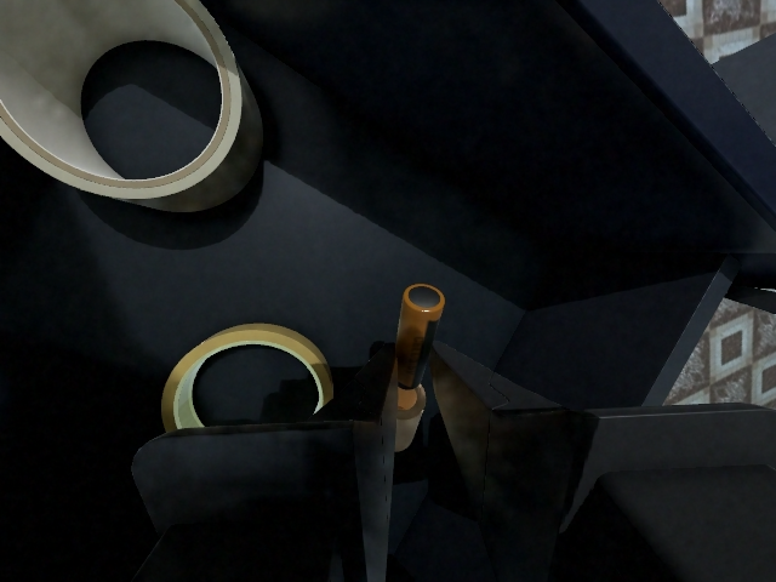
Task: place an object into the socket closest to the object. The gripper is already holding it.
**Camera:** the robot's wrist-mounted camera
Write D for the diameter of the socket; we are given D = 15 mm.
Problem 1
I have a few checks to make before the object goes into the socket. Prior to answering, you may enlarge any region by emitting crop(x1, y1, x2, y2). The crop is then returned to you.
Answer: crop(290, 260, 460, 430)
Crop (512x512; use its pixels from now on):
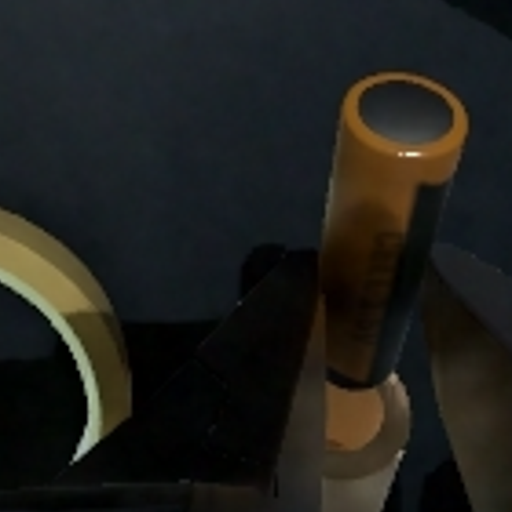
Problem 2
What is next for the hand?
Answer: Tilt the object's rear end 2° nearer to the camera, pivoting on its leading end. Move the object 1.7 mm further from the camera. Then push it straight in.
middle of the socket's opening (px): (339, 407)
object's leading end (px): (351, 353)
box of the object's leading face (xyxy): [306, 314, 396, 396]
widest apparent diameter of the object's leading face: 91 px
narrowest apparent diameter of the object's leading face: 79 px
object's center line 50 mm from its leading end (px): (405, 113)
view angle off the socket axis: 26°
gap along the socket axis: 21.7 mm
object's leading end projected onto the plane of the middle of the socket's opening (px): (337, 416)
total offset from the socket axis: 1.7 mm
